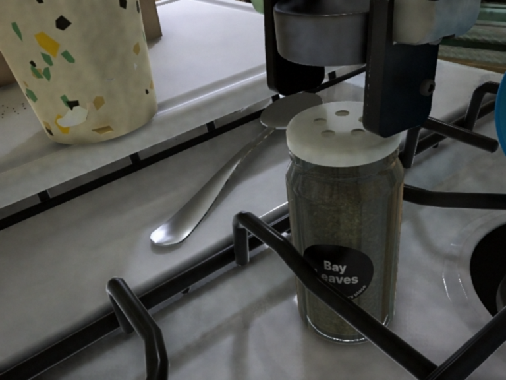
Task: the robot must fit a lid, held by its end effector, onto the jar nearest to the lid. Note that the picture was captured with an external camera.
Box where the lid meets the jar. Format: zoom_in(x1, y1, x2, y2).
zoom_in(200, 0, 450, 250)
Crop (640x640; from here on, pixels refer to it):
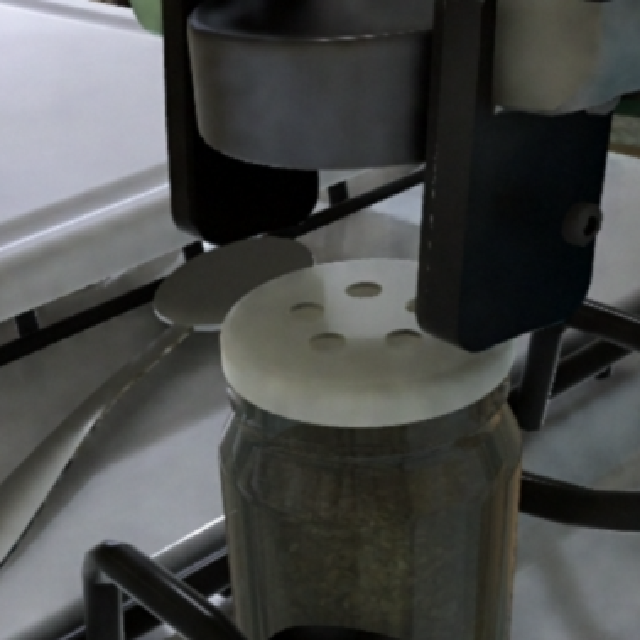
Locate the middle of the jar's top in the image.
[364, 316]
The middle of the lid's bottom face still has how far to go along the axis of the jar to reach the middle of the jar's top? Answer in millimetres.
27.2 mm
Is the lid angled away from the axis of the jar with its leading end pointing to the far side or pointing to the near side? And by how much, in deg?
1° to the near side
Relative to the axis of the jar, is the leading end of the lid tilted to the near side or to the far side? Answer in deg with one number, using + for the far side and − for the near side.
-1
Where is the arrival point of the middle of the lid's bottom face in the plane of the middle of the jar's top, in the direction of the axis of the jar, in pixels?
[377, 310]
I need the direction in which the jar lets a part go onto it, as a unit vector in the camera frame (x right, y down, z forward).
[0.12, 0.82, 0.55]
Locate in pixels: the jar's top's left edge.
[219, 322]
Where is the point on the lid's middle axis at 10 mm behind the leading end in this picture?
[372, 26]
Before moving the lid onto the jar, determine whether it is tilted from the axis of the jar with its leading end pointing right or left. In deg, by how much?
1° right
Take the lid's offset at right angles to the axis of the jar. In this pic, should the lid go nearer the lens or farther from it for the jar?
Nearer
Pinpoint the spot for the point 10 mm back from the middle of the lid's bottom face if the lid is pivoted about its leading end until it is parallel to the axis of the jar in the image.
[373, 26]
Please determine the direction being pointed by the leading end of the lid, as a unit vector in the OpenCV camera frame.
[0.14, 0.83, 0.54]
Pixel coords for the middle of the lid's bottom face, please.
[374, 110]
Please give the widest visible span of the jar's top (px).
294
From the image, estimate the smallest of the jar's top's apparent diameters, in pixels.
130
